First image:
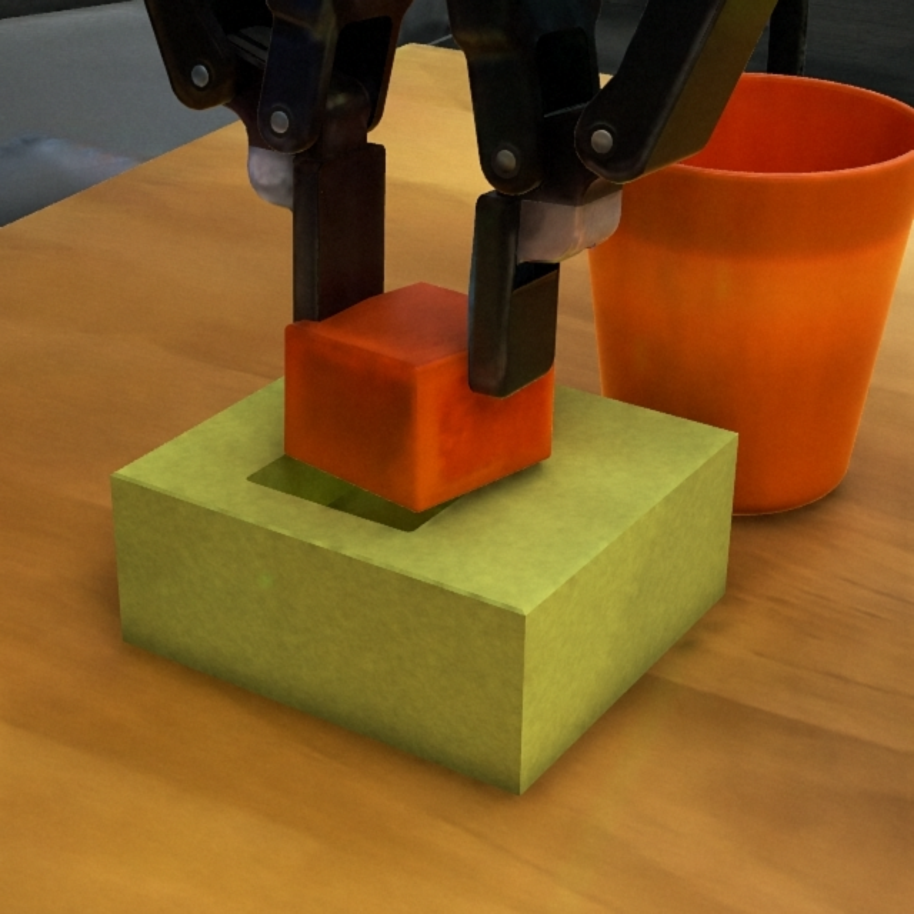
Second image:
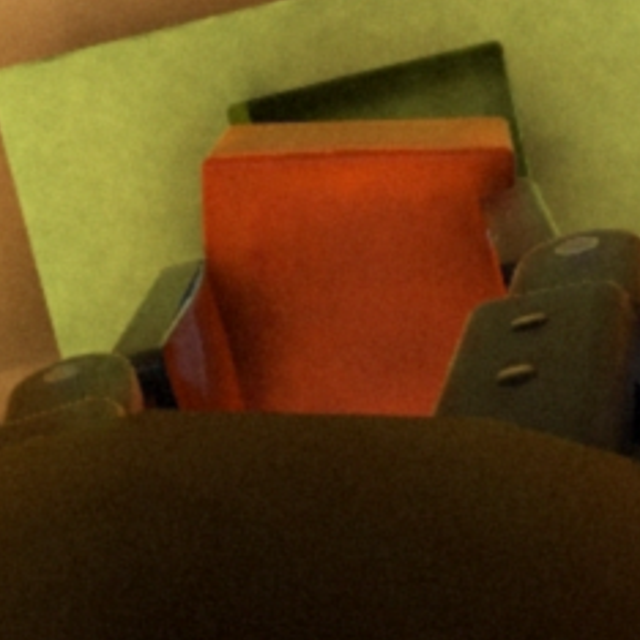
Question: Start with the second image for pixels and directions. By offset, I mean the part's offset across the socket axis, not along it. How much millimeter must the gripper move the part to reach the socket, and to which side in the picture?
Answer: 3.2 mm to the right
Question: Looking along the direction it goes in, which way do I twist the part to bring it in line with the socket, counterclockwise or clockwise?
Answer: Twist it 12.2° counterclockwise.
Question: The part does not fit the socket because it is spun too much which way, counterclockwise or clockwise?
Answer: clockwise
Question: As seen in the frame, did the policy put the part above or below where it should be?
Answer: Below
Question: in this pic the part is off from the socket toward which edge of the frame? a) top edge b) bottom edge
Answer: b
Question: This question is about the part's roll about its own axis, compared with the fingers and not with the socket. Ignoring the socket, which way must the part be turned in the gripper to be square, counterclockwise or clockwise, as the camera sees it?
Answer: It must be turned counterclockwise in the gripper.
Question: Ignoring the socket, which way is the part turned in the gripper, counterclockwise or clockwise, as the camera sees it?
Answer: It's turned clockwise in the gripper.
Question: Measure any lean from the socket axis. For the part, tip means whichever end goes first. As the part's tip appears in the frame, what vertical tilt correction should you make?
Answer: Tip tilted down
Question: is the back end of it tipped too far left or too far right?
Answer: right
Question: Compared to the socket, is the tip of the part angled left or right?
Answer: Left.
